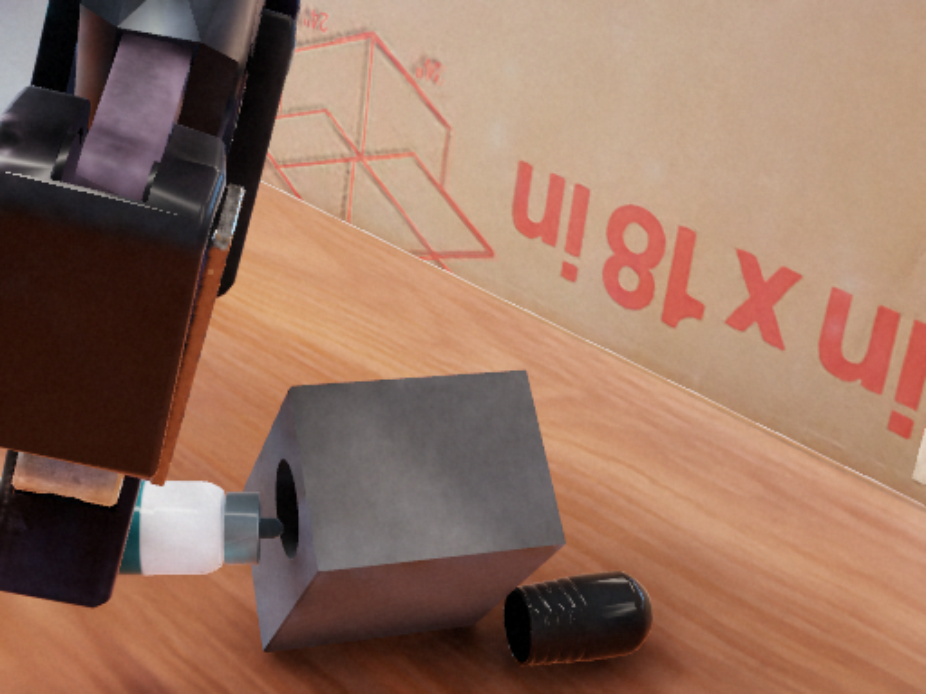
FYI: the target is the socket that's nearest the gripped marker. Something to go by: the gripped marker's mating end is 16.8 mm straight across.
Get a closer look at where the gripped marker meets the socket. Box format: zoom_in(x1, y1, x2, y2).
zoom_in(110, 434, 370, 694)
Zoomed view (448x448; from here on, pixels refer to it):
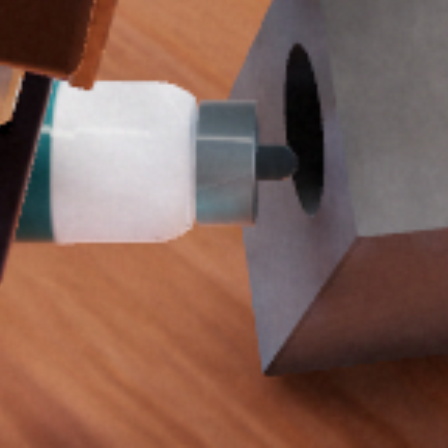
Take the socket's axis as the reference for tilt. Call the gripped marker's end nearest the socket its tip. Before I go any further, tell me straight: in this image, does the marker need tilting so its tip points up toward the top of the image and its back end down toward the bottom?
Yes
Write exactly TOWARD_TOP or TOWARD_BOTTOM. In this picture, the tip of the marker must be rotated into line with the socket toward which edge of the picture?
TOWARD_TOP
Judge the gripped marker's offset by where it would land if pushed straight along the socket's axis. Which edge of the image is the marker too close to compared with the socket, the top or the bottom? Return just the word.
bottom
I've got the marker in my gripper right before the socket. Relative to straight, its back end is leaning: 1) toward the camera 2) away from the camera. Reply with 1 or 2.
2
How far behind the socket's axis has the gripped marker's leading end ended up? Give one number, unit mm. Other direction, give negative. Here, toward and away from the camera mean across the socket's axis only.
-1.7
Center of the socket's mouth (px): [303, 129]
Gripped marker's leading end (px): [297, 162]
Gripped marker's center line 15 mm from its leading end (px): [151, 162]
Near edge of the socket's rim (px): [322, 126]
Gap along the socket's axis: 1.4 mm
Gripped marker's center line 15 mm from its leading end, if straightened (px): [153, 177]
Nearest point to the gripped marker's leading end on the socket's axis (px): [291, 130]
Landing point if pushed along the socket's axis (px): [309, 161]
